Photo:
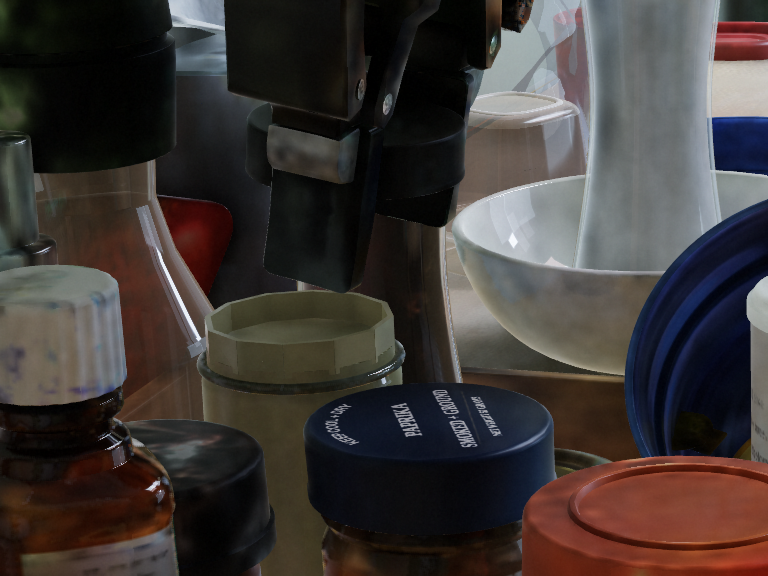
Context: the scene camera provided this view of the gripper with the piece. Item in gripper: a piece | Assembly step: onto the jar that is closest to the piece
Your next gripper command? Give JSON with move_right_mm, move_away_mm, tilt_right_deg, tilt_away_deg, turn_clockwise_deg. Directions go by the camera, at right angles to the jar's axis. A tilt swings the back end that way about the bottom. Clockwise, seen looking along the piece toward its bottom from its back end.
{"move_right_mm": -14.5, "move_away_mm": 1.6, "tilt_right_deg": -4, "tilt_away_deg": 2, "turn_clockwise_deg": 0}
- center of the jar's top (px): (298, 316)
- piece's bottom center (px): (355, 170)
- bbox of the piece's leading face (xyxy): [244, 142, 464, 200]
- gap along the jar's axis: 34.3 mm
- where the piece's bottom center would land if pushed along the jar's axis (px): (361, 314)
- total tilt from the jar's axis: 4.5 deg
